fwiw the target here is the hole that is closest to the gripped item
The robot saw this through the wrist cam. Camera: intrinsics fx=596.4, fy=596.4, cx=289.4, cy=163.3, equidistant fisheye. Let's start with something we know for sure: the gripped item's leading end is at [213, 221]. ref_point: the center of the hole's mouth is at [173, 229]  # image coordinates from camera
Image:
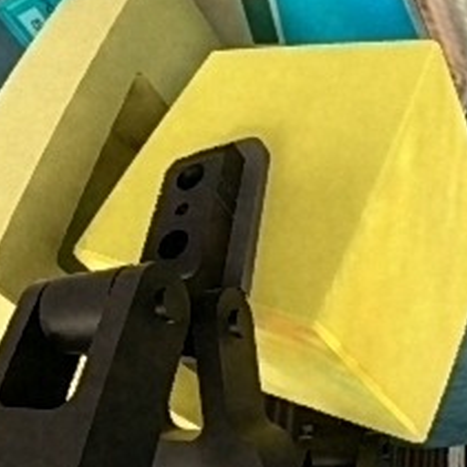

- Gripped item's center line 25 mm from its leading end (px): [280, 232]
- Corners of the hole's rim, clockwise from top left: [138, 67], [248, 208], [213, 386], [54, 262]
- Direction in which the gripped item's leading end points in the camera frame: [-0.80, -0.06, 0.59]
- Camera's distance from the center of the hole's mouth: 18.4 cm
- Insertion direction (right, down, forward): [-0.90, 0.21, 0.39]
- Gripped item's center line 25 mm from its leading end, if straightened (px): [289, 206]
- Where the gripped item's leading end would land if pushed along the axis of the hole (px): [173, 229]
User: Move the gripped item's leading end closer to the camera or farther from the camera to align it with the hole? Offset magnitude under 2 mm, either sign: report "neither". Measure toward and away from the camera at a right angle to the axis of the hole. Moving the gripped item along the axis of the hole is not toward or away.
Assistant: neither
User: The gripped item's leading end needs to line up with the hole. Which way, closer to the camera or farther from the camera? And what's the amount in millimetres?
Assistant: 0 mm
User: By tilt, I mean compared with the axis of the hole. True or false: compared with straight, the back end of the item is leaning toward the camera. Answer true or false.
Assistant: true
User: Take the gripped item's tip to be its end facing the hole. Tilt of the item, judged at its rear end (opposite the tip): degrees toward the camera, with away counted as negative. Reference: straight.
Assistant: 13°
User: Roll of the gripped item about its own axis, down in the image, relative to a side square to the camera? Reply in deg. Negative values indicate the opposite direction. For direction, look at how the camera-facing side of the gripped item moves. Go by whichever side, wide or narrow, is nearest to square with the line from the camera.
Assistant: -29
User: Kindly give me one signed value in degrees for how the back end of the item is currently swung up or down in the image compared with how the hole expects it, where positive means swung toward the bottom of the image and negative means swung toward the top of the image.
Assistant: +15°
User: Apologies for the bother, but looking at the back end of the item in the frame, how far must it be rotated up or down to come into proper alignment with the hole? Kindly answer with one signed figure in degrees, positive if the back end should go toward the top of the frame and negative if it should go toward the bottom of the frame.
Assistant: +15°
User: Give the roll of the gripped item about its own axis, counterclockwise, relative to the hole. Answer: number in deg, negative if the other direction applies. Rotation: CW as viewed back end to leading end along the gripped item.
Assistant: 0
